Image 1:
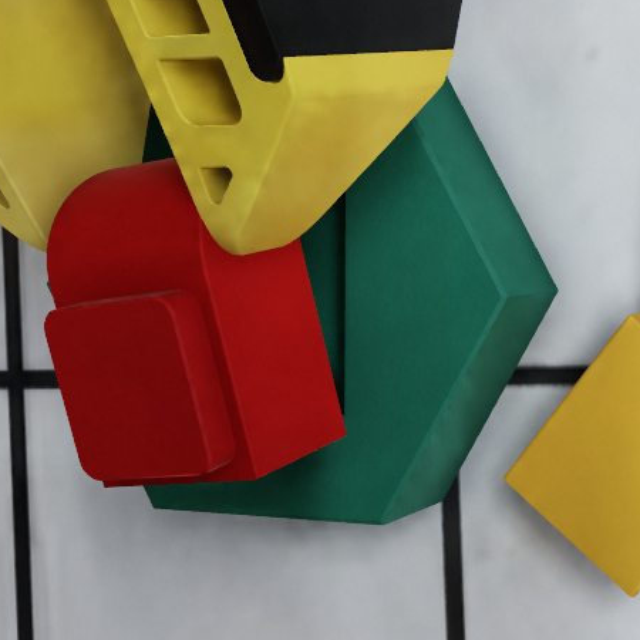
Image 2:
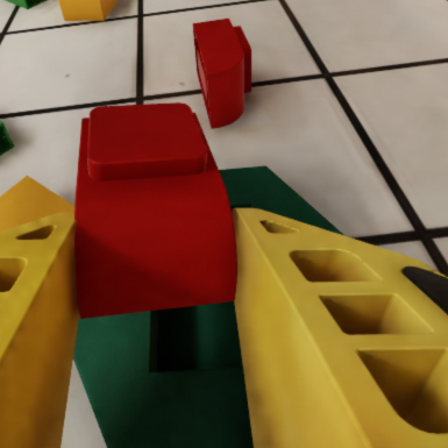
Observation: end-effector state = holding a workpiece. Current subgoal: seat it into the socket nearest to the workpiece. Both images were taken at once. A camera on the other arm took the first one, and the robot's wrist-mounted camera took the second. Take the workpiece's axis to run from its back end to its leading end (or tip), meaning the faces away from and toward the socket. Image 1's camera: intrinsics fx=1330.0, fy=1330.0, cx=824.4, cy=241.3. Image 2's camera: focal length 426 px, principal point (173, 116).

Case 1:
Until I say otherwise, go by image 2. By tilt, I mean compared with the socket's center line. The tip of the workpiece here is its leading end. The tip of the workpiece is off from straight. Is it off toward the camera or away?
toward
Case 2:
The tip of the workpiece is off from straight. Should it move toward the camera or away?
away
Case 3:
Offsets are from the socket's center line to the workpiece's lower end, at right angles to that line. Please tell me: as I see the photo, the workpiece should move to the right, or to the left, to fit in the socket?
To the right
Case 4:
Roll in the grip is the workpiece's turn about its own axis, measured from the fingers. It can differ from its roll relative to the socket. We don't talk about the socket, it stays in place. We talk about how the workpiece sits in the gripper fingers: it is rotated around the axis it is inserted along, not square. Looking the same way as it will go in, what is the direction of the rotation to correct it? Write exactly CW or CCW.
CW
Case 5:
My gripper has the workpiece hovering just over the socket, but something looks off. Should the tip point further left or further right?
Further right.
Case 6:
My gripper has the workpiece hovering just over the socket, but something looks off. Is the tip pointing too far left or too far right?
Too far left.
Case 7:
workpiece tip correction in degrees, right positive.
9.0
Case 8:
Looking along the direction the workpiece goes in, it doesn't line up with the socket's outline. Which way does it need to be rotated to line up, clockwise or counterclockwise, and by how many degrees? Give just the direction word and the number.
clockwise 8.2
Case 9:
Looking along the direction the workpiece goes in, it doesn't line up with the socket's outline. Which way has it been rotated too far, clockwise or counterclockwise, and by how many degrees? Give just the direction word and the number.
counterclockwise 8.2
